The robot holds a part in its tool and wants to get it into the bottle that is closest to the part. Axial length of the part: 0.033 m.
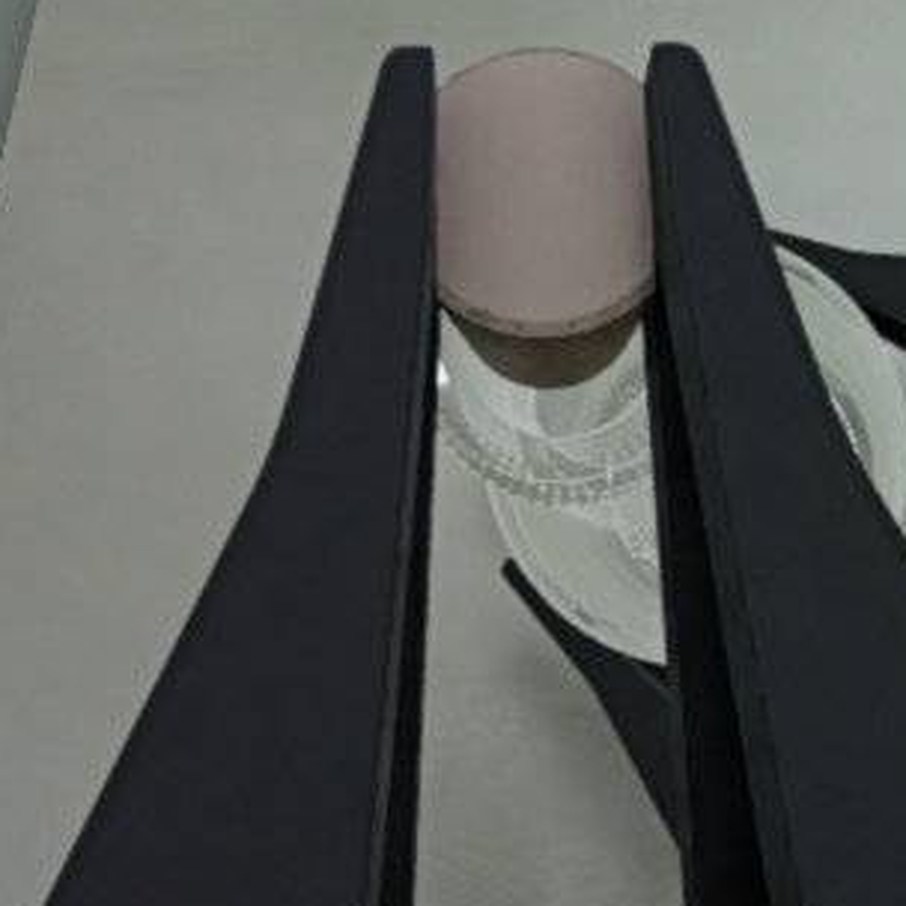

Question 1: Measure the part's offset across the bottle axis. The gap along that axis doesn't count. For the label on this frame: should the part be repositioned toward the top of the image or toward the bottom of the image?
Bottom
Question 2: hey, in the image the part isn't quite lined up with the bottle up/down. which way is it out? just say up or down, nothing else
up
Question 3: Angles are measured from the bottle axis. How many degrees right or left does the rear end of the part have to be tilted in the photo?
9° left.
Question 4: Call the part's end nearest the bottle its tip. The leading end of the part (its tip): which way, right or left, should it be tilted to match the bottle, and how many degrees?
Right, 9°
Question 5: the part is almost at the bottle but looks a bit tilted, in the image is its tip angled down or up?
its tip is angled down.
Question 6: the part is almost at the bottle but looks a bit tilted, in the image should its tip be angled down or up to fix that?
its tip should be angled up.
